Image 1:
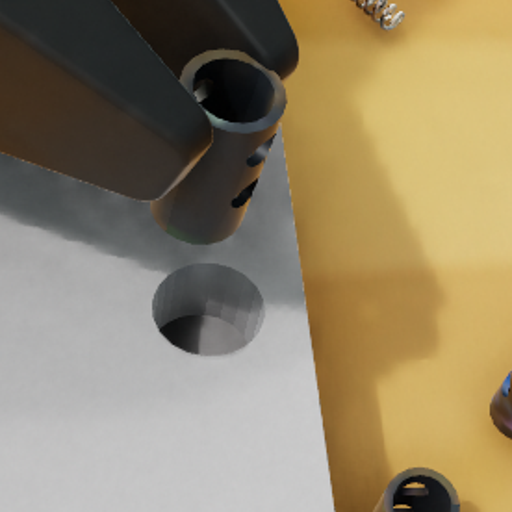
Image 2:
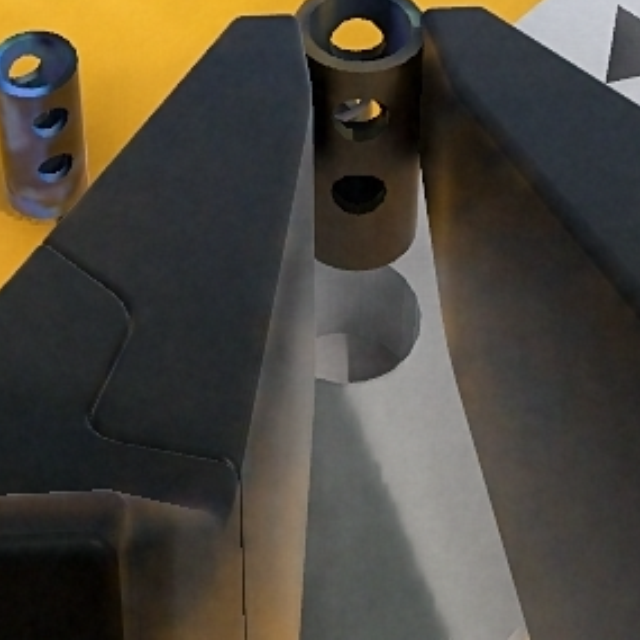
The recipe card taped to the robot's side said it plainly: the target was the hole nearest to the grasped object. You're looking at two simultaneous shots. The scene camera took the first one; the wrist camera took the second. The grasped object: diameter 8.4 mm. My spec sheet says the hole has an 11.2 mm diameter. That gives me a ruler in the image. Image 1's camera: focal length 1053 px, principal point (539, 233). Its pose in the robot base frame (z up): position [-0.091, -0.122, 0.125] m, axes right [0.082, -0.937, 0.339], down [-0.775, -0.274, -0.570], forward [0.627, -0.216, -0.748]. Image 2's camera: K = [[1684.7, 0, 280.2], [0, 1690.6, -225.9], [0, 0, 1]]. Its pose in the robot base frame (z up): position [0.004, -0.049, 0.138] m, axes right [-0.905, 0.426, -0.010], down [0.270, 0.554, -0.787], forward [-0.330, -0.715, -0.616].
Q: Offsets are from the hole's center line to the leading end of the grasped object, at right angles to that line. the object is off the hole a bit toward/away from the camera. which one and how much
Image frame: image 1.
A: away, 1 mm
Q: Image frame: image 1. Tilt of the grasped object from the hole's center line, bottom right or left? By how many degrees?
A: 5° left
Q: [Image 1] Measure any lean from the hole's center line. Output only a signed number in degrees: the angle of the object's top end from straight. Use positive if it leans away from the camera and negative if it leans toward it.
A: -3
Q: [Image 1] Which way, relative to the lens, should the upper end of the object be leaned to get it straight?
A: Away from the lens
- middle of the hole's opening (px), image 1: (209, 308)
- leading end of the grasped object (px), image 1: (196, 207)
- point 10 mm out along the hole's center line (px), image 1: (220, 255)
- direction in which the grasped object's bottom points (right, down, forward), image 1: [-0.41, 0.51, 0.75]
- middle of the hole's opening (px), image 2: (346, 315)
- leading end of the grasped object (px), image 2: (355, 226)
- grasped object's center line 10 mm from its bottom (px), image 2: (357, 119)
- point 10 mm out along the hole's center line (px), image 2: (348, 233)
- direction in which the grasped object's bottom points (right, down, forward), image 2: [0.01, 0.84, 0.54]
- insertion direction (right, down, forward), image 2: [0.01, 0.79, 0.62]
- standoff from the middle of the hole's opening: 15 mm
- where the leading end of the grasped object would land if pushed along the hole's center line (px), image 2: (351, 353)
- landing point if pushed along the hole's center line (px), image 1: (183, 292)
